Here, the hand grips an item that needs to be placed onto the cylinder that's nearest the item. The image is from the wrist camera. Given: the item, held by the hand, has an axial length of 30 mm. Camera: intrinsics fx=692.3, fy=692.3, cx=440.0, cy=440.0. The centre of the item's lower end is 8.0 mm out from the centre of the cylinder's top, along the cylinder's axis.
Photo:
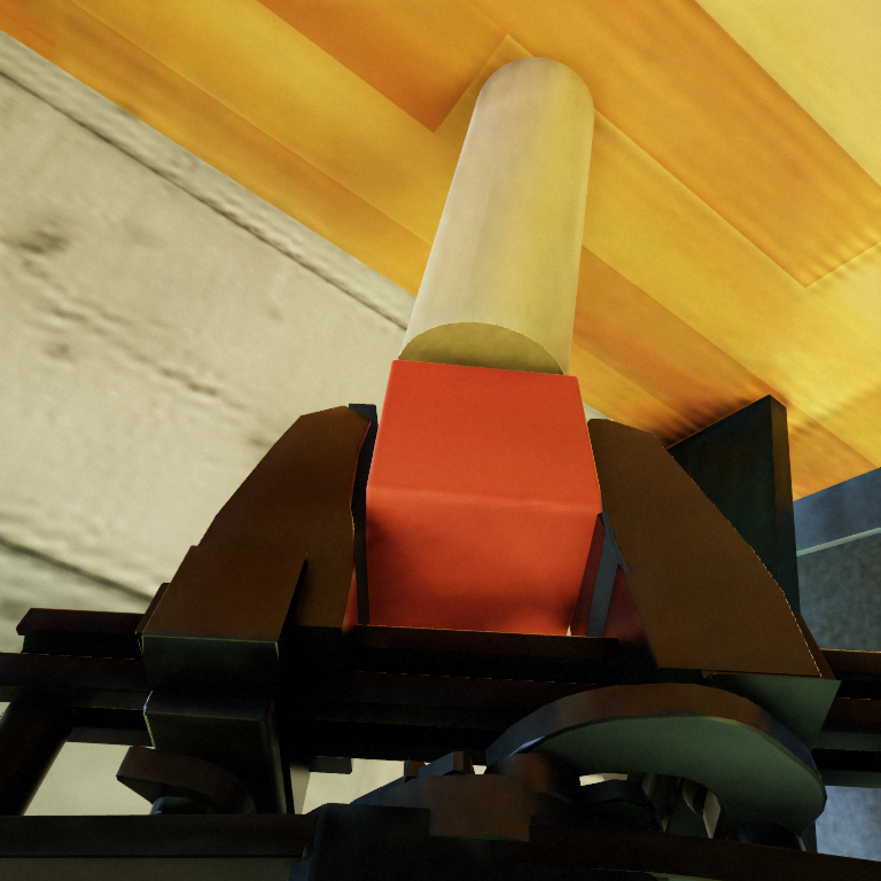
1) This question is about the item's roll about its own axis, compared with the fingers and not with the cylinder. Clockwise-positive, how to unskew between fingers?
-3°
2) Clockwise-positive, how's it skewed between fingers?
+3°
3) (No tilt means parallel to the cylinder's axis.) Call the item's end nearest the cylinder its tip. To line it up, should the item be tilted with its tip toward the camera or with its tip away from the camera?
Tilt it 17° with its tip toward the camera.
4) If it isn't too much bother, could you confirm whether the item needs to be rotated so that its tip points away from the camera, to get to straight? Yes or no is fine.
No
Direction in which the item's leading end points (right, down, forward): [0.05, -0.60, 0.80]
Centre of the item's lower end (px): (475, 441)
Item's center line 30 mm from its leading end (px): (473, 575)
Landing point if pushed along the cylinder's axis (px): (482, 405)
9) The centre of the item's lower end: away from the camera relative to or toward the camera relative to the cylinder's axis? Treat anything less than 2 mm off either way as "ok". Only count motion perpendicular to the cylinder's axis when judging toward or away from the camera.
Away
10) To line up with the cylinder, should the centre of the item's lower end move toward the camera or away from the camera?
Toward
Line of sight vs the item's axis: 37°
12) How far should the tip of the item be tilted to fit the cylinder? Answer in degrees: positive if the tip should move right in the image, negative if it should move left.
+6°
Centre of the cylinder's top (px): (479, 385)
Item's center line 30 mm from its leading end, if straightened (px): (442, 606)
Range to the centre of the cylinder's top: 11.8 cm
